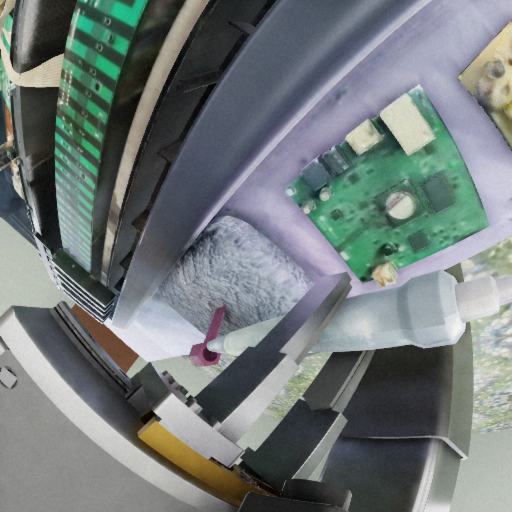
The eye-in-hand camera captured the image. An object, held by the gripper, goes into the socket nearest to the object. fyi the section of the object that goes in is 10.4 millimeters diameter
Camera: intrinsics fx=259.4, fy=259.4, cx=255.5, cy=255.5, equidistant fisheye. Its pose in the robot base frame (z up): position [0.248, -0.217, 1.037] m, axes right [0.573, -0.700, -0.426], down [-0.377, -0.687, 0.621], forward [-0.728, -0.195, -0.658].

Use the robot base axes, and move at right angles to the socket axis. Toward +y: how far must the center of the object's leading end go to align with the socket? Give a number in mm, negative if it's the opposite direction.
-3
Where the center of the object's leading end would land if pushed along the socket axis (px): x=210, y=346
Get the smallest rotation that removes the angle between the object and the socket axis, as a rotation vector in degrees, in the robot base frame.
[0, 2, 3]
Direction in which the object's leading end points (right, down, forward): [-0.59, 0.32, 0.74]
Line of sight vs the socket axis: 26 deg
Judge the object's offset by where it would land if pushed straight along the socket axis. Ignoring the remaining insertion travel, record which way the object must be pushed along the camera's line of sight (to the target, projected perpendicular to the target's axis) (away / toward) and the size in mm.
Toward, 2 mm
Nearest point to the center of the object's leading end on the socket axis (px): x=210, y=353
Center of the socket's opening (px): x=210, y=353
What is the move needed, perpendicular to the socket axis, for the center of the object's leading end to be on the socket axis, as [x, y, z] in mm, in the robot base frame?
[0.0, -2.9, 5.4]
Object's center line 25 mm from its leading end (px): x=227, y=344
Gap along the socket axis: 1 mm
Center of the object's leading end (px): x=211, y=346
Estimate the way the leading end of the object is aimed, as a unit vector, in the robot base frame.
[-1.00, 0.05, -0.04]
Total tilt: 4 deg
